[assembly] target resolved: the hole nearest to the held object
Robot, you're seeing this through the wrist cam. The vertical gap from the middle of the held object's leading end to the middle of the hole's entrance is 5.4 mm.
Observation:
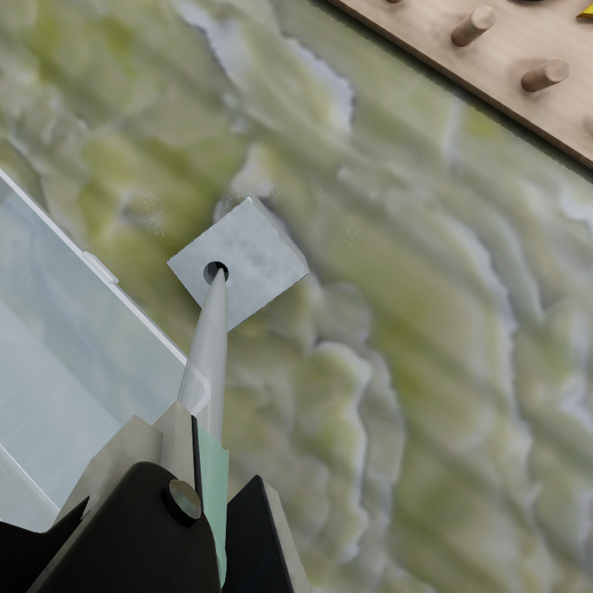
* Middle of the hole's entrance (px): (215, 273)
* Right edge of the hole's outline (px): (228, 274)
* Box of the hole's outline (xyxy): [203, 261, 228, 286]
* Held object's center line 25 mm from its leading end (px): (218, 288)
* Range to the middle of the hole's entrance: 22.8 cm
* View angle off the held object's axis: 17°
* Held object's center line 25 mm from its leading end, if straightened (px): (213, 280)
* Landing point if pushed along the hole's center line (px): (222, 268)
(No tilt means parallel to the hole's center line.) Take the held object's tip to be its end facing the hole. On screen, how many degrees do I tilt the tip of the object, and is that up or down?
7°, down
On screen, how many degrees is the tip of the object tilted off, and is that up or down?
7°, up
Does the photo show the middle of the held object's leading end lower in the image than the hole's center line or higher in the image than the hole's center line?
Higher
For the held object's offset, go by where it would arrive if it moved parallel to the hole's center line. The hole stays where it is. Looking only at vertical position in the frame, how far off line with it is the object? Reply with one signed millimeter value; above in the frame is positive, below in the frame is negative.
+2.6 mm
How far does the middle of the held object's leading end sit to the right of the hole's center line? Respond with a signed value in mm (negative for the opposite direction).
+3.0
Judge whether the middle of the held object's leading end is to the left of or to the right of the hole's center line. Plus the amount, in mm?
3.0 mm right
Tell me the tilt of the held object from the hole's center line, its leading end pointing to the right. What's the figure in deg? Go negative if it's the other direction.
-5
